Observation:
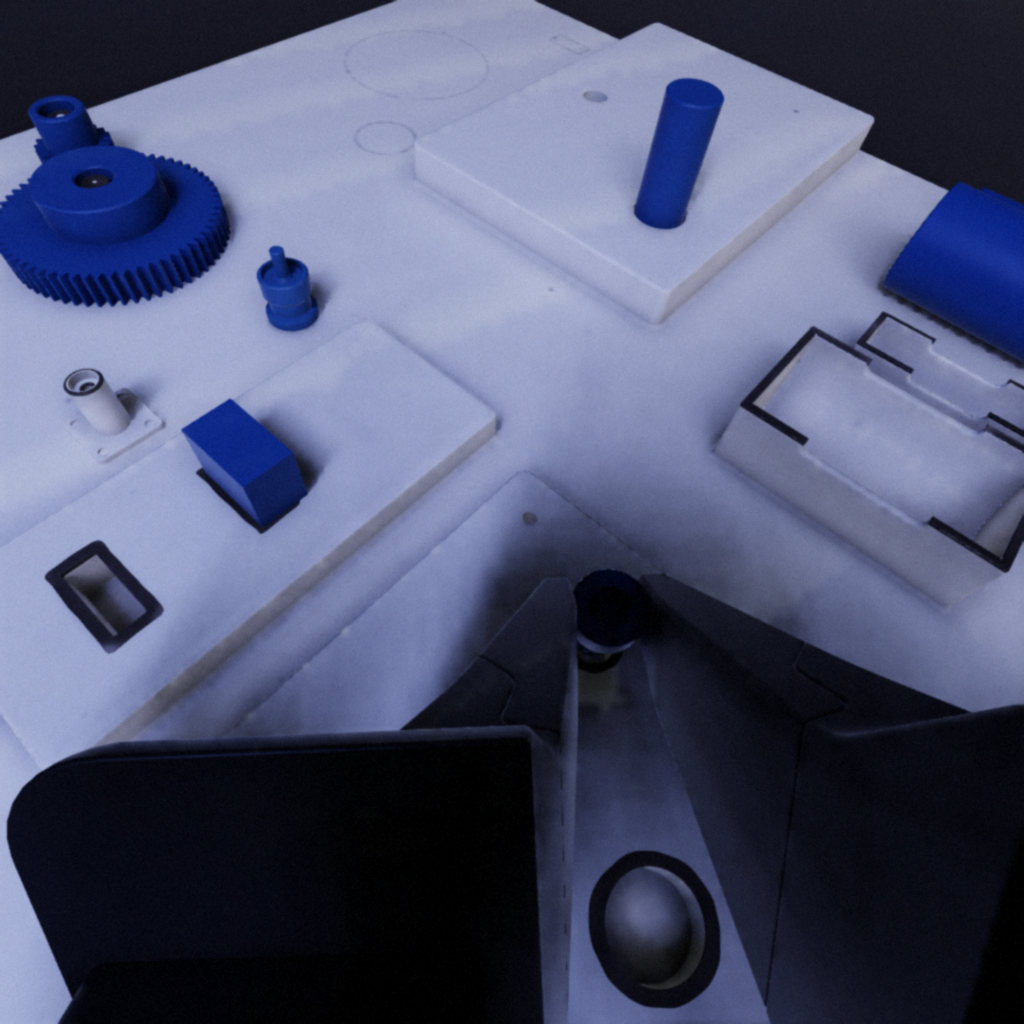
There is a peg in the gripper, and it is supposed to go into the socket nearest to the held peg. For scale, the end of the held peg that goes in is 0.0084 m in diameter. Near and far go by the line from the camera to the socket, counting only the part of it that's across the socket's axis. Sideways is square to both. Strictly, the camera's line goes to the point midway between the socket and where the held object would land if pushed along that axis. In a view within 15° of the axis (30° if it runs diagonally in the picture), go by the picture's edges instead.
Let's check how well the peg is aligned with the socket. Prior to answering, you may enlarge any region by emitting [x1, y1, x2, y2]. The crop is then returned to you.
[540, 550, 700, 710]
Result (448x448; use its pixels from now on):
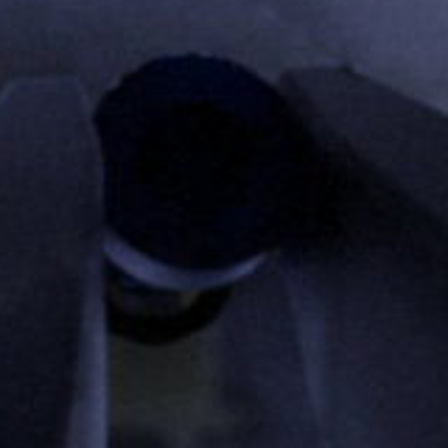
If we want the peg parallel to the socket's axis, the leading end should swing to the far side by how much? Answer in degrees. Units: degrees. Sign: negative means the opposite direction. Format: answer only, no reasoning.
-14
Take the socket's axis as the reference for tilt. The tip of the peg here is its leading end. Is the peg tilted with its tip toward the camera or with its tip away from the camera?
It's tilted 14° with its tip away from the camera.
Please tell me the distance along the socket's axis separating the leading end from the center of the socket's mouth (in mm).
2.6 mm
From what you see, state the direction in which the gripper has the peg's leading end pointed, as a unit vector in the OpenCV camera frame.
[0.04, 0.34, 0.94]
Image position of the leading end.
(149,243)
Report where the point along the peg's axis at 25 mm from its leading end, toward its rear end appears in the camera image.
(185,178)
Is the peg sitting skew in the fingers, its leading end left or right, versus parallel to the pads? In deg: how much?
0°
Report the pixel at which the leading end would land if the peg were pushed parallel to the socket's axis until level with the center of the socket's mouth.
(143,256)
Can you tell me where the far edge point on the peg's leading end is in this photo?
(176,193)
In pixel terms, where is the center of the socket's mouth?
(148,258)
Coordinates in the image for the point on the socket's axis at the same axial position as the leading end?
(155,246)
